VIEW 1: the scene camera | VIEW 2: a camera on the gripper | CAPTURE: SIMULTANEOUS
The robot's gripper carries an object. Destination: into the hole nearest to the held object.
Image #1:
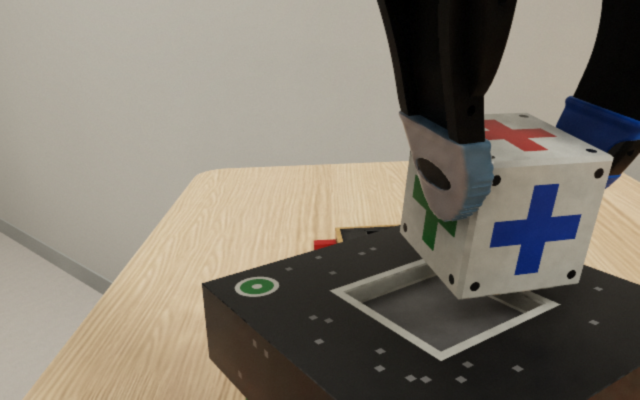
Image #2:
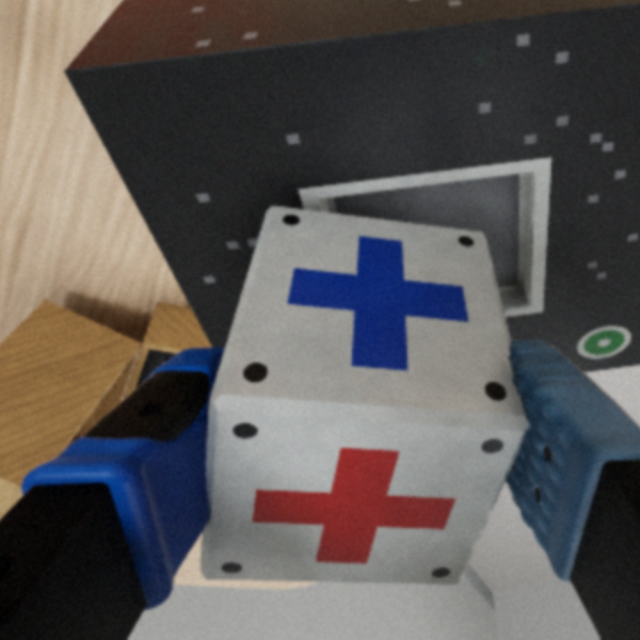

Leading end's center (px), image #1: [483, 258]
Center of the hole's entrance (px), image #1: [441, 297]
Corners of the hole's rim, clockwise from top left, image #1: [344, 291], [441, 257], [543, 303], [440, 350]
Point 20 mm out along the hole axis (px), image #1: [442, 246]
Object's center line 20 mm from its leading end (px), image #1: [493, 209]
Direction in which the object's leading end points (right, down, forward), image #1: [-0.06, 0.91, 0.42]
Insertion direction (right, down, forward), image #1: [0.03, 0.95, 0.31]
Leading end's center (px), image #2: [363, 296]
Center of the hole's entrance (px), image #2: [435, 258]
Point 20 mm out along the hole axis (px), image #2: [444, 325]
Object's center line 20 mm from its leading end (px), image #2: [360, 367]
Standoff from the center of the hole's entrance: 11.5 mm
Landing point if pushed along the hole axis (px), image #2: [363, 259]
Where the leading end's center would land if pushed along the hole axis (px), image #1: [481, 286]
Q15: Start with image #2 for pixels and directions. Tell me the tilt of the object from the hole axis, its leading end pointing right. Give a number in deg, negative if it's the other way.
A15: 1
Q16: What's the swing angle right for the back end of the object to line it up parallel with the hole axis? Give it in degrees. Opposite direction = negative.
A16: 1
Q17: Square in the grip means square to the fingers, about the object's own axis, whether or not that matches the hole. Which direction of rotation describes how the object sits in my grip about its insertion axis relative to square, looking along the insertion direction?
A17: Clockwise
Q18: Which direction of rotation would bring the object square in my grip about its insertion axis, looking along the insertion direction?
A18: Counterclockwise
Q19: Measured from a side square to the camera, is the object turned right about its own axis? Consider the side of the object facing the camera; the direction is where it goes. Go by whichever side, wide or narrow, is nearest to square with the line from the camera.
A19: Yes
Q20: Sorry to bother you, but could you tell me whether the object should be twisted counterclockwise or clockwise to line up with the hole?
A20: Counterclockwise
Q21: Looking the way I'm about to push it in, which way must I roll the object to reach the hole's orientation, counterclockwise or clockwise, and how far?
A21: Counterclockwise, 17°.
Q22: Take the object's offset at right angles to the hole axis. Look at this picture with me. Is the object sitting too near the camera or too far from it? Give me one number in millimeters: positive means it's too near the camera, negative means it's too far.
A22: +2.0 mm
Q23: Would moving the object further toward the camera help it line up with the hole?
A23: No
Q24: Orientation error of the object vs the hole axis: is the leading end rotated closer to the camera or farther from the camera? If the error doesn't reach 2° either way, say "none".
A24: Farther
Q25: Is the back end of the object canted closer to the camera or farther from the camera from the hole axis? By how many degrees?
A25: 8° closer
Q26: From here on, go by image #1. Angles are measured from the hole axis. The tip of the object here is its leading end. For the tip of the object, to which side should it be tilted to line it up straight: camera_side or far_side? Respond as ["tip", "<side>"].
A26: ["tip", "camera_side"]
